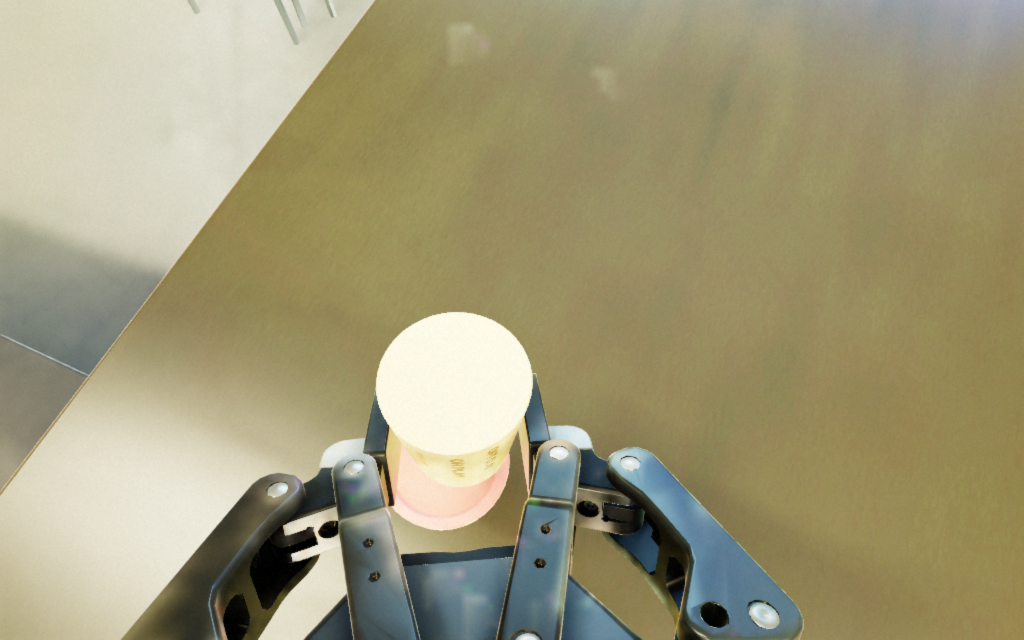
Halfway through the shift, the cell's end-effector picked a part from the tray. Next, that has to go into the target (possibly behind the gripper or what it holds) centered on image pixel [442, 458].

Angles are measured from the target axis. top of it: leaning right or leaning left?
right
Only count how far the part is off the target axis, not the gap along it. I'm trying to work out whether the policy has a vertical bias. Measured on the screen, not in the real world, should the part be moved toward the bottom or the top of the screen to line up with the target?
Bottom
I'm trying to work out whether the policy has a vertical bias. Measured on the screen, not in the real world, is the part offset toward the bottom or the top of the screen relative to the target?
Top
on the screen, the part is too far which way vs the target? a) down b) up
b
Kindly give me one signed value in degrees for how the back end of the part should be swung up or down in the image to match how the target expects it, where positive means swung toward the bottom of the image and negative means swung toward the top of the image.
+7°
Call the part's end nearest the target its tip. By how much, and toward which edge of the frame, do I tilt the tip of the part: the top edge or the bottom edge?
7° toward the top edge
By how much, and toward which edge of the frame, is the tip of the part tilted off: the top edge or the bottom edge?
7° toward the bottom edge
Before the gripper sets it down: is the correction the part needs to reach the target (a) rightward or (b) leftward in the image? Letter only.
b
